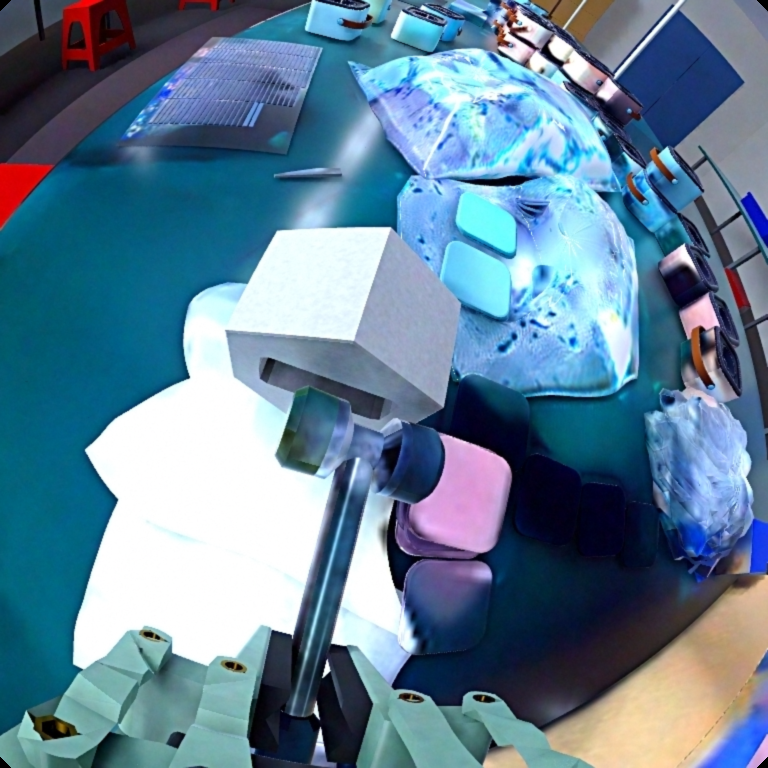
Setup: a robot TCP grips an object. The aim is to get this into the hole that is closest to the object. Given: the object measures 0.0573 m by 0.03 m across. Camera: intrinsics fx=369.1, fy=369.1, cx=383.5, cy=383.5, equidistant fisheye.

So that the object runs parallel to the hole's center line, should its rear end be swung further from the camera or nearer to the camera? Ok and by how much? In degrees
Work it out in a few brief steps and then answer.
If it were straight, the object would be seen about 71° from end-on
It's seen about 72° from end-on
Its rear end leans 72 - 71 = 1° further from the camera, so its leading end points nearer to the camera
Answer: Nearer, 1°
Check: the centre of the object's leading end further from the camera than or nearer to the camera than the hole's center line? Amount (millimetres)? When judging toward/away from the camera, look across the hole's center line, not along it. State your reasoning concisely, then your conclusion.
Leading end at (370, 409), hole at (324, 391)
Gap along the axis ≈ 7.0 mm
Pushed straight in, it lands at (374, 392)
Its miss has a component of 13.6 px nearer to the camera
Scale that way ≈ 0.88 px/mm
Offset = 13.6 / 0.88 = 15.5 mm
Answer: Nearer, 15.5 mm
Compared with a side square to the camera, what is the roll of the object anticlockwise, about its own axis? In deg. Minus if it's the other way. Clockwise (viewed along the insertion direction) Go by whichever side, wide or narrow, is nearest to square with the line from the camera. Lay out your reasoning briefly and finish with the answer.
Across its leading end, its midline runs from (302, 385) to (432, 430)
Square to the camera, that would run from (301, 391) to (438, 426)
So it's rolled about 15° clockwise
Answer: -15
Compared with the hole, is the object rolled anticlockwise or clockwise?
Clockwise
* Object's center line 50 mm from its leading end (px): (335, 543)
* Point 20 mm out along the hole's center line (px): (310, 436)
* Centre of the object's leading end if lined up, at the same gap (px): (319, 407)
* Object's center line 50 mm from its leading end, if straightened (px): (335, 543)
